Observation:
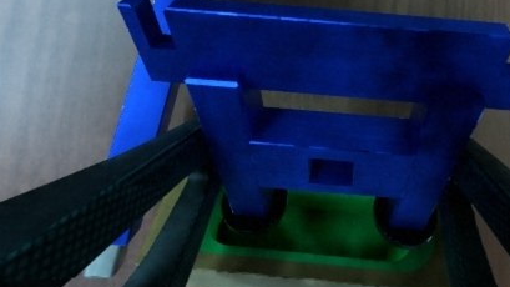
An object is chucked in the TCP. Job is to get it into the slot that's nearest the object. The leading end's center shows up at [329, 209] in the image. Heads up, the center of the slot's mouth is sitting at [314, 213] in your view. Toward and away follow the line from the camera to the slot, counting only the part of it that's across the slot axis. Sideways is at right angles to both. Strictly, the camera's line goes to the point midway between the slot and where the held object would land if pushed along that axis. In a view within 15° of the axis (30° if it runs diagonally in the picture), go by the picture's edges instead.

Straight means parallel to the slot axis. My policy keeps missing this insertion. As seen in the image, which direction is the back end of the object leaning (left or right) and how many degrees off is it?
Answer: Left, 10 degrees
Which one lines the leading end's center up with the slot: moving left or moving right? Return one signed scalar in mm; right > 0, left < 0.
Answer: -4.5
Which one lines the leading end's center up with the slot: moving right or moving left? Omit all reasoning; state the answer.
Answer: left
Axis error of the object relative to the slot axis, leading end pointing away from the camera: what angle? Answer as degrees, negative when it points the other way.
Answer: -6
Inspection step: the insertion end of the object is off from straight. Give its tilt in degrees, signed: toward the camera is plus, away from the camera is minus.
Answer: 6°
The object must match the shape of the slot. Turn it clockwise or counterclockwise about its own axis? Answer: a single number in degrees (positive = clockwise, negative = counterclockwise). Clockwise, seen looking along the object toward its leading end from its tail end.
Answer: -1
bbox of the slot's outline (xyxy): [205, 171, 415, 260]
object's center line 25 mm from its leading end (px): [332, 170]
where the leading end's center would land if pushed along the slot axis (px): [327, 214]
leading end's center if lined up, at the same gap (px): [316, 208]
